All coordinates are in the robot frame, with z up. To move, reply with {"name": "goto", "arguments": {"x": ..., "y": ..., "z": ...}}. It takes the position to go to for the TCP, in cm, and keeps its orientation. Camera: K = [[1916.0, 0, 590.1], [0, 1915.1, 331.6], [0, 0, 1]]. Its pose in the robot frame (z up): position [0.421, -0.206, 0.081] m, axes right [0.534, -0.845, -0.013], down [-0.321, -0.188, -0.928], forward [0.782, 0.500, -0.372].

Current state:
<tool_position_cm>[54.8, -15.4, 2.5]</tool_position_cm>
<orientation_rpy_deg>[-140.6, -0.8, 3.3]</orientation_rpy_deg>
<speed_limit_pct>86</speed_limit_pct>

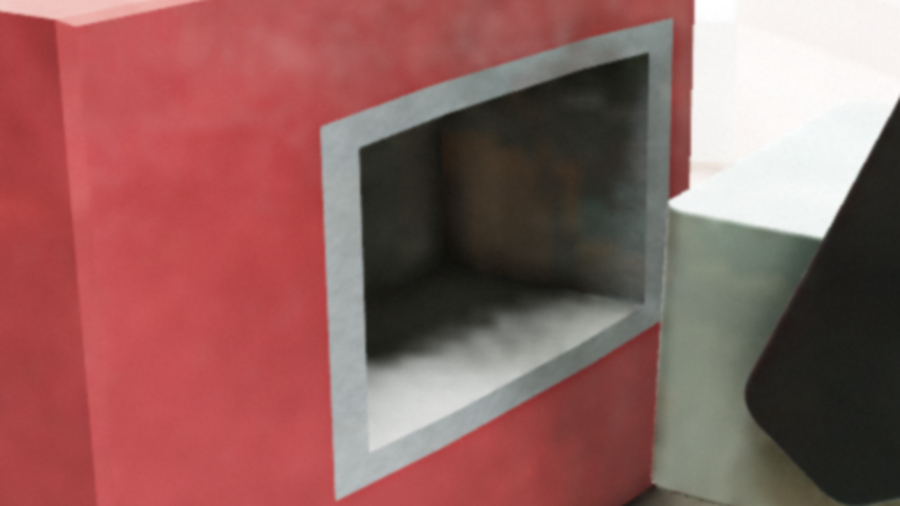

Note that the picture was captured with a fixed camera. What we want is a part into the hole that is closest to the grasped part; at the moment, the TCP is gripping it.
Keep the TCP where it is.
{"name": "goto", "arguments": {"x": 54.8, "y": -15.4, "z": 2.5}}
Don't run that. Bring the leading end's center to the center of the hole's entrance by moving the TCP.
{"name": "goto", "arguments": {"x": 54.0, "y": -13.7, "z": 2.8}}
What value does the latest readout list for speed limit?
86%
